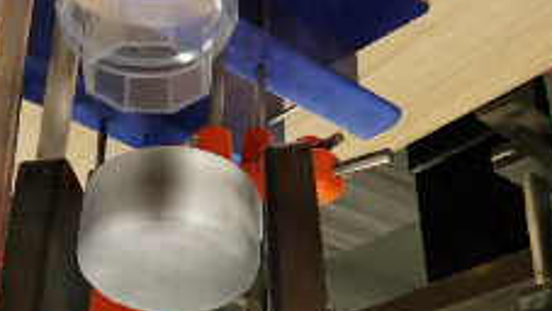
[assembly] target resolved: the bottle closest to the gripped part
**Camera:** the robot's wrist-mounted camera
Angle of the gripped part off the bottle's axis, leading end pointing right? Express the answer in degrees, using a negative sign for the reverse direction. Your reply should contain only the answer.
2
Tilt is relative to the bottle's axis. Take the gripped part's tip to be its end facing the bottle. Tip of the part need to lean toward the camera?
Yes
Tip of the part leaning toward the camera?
No
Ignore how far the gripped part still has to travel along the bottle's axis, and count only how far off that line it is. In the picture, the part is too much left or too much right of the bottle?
Too much right
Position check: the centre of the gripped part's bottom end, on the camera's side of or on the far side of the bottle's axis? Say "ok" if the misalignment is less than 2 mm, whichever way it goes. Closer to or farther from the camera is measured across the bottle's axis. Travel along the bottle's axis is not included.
ok
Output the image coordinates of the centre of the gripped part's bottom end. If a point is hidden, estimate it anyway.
(171, 204)
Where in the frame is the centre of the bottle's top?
(147, 79)
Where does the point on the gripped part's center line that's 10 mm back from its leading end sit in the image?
(167, 260)
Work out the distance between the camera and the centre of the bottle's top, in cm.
14.9 cm
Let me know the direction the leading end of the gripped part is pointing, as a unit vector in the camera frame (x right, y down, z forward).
[0.10, -0.79, 0.60]
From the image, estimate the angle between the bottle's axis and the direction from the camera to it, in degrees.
56
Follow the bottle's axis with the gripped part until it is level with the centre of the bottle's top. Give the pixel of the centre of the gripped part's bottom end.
(174, 78)
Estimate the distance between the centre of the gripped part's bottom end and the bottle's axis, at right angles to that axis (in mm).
4.2
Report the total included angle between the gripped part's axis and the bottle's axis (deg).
10
